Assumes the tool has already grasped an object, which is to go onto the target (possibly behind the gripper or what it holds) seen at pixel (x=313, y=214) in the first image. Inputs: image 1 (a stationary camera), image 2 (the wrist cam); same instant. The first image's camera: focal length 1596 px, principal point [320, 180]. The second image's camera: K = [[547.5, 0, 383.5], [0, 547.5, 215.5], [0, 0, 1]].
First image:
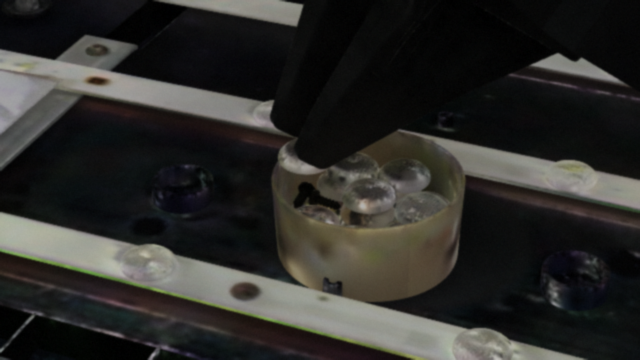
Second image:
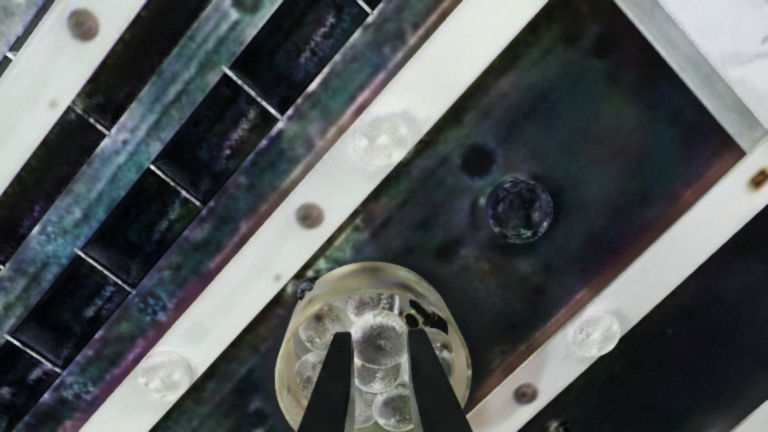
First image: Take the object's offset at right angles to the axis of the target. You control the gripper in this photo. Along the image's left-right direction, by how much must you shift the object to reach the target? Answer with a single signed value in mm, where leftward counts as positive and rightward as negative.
-2 mm
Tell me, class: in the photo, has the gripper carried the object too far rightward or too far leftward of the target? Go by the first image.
It has carried it too far leftward.
